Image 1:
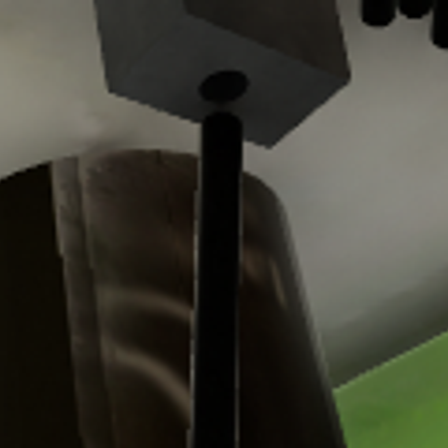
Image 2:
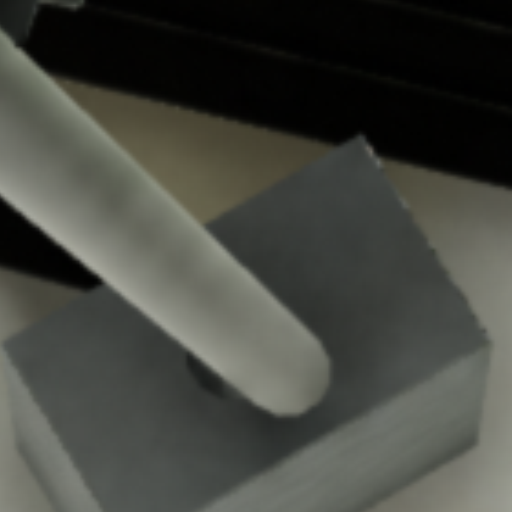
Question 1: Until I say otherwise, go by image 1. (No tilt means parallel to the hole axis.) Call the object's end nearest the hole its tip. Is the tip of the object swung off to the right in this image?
Yes.
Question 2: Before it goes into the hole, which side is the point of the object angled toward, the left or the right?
It's angled toward the right.
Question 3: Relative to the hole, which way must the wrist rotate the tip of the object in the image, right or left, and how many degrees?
Left, 9.3 degrees
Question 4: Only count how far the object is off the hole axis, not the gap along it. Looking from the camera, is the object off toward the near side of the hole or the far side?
Far side
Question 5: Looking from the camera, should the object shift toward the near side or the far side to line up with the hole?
Near side
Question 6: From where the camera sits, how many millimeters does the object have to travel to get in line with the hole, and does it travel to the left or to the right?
1 mm, to the right
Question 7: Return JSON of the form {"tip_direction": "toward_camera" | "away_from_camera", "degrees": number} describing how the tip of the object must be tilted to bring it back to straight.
{"tip_direction": "toward_camera", "degrees": 4.8}
